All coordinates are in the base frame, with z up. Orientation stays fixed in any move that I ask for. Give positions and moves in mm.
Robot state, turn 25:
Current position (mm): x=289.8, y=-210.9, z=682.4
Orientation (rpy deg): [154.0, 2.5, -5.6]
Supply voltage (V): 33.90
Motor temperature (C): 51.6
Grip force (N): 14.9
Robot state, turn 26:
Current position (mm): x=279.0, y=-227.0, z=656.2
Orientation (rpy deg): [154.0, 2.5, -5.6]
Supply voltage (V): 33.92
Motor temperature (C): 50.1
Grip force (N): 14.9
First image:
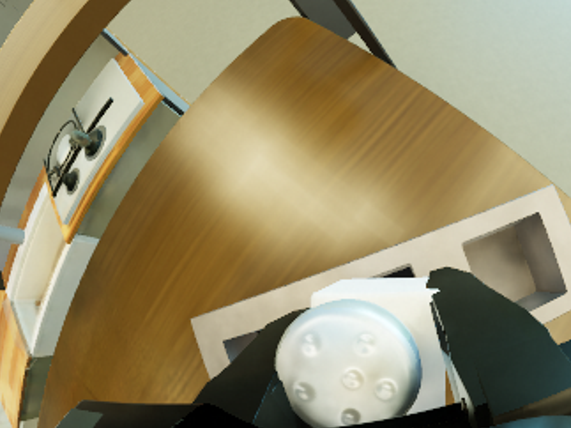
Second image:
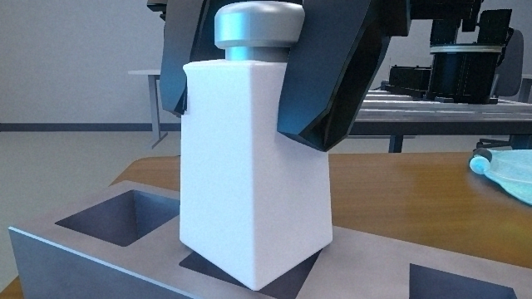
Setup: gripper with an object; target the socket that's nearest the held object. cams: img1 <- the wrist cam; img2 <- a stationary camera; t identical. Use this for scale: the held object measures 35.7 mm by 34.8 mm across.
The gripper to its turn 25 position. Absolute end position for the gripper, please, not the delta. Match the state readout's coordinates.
x=289.8, y=-210.9, z=682.4
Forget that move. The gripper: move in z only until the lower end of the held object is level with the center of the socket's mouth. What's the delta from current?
x=0.0, y=0.0, z=-1.2
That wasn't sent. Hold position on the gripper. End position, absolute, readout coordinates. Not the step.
x=279.0, y=-227.0, z=656.2
